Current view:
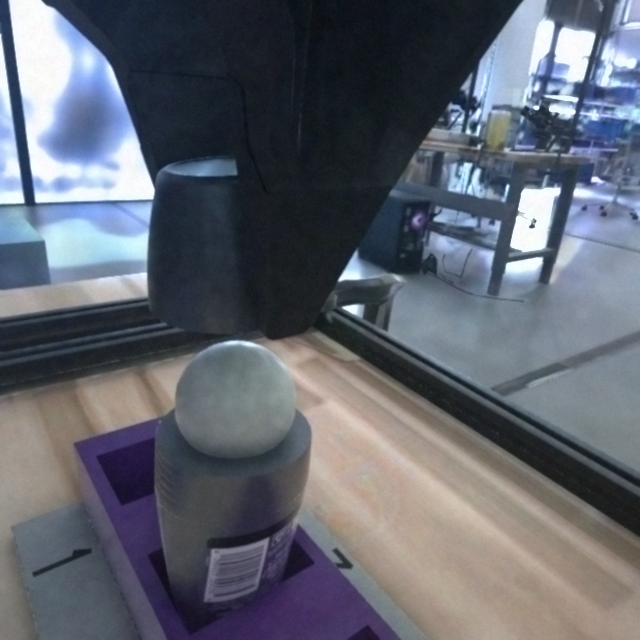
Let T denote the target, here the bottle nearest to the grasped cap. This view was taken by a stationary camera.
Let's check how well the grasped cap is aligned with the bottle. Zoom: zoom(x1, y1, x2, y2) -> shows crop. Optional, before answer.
zoom(120, 140, 400, 420)
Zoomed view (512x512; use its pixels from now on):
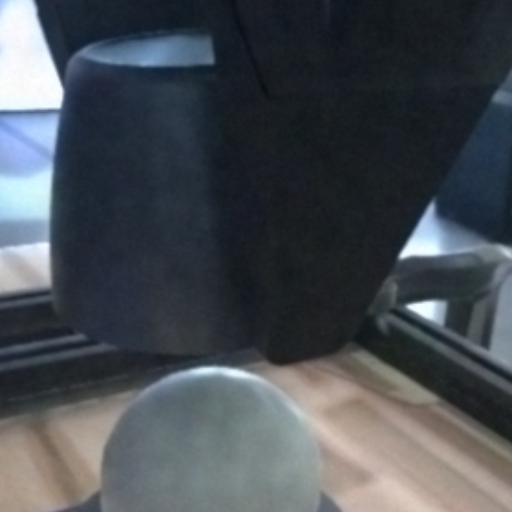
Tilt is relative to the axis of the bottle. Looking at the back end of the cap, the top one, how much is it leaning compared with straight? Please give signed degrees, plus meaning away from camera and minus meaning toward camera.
-2°
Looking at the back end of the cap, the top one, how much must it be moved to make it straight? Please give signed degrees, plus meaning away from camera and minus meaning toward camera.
+2°
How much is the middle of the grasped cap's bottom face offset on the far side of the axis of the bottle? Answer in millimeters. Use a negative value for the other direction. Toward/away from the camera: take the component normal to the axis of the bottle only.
-2.8
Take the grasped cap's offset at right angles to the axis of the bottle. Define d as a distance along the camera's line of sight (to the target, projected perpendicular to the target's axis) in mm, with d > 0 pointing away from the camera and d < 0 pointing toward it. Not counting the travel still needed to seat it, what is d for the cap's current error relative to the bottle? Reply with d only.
-2.8
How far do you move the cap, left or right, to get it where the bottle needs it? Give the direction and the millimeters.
1.0 mm left
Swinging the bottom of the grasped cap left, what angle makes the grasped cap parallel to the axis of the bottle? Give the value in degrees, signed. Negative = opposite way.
6
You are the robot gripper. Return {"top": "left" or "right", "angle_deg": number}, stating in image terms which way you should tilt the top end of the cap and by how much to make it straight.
{"top": "right", "angle_deg": 6}
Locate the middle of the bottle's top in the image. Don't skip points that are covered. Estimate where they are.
(214, 379)
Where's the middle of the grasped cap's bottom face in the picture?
(223, 279)
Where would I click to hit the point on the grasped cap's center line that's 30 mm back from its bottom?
(201, 55)
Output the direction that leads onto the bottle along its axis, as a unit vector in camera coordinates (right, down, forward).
[-0.08, 0.92, 0.39]
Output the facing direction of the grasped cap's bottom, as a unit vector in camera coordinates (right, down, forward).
[0.02, 0.90, 0.44]
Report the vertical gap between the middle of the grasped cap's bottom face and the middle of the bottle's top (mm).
16.7 mm
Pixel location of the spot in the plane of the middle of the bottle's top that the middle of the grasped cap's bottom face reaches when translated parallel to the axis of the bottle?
(221, 387)
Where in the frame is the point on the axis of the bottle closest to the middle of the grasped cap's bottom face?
(215, 272)
